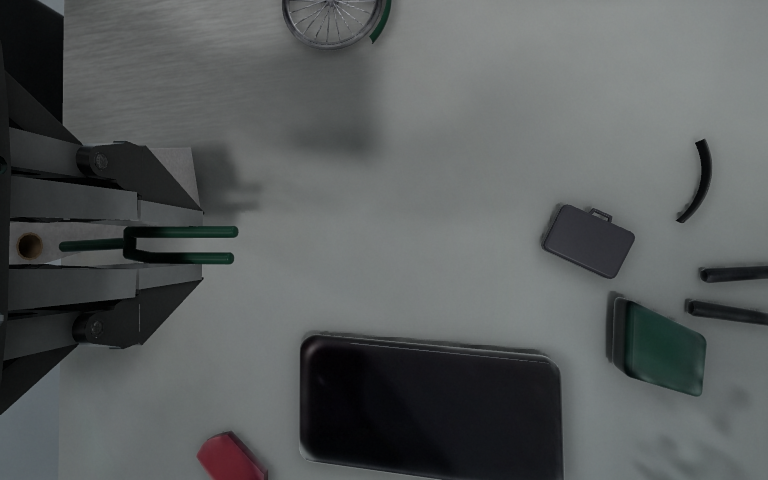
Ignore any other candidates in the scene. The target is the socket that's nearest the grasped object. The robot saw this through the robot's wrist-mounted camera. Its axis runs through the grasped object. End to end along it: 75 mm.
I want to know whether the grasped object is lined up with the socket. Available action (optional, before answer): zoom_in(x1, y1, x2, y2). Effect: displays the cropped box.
zoom_in(0, 200, 170, 370)
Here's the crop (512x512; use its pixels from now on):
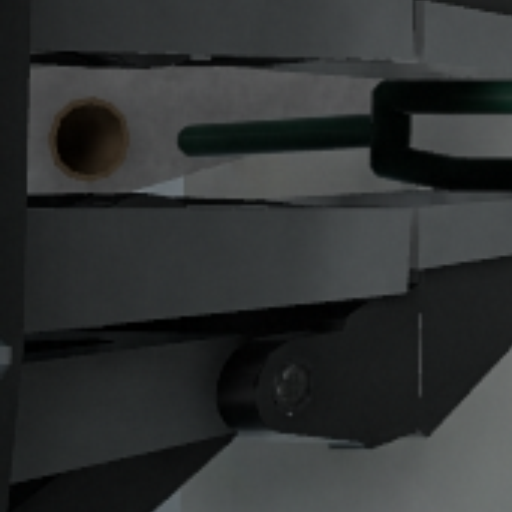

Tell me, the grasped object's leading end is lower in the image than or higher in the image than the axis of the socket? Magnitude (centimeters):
0.0 cm

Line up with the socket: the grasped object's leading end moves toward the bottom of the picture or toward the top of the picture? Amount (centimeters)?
0.0 cm

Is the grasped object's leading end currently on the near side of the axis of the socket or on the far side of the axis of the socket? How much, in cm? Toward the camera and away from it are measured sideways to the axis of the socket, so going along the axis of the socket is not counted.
Far side, 0.2 cm

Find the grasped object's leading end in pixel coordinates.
(188, 140)

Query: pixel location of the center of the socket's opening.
(90, 139)

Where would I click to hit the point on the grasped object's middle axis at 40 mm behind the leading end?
(457, 138)

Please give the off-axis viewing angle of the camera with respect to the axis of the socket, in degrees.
40°

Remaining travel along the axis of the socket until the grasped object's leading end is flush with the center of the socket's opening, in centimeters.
1.3 cm

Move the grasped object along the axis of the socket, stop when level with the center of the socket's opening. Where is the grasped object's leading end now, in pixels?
(102, 141)

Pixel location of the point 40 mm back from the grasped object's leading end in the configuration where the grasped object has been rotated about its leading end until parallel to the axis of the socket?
(461, 137)

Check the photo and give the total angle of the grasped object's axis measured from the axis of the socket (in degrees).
1°
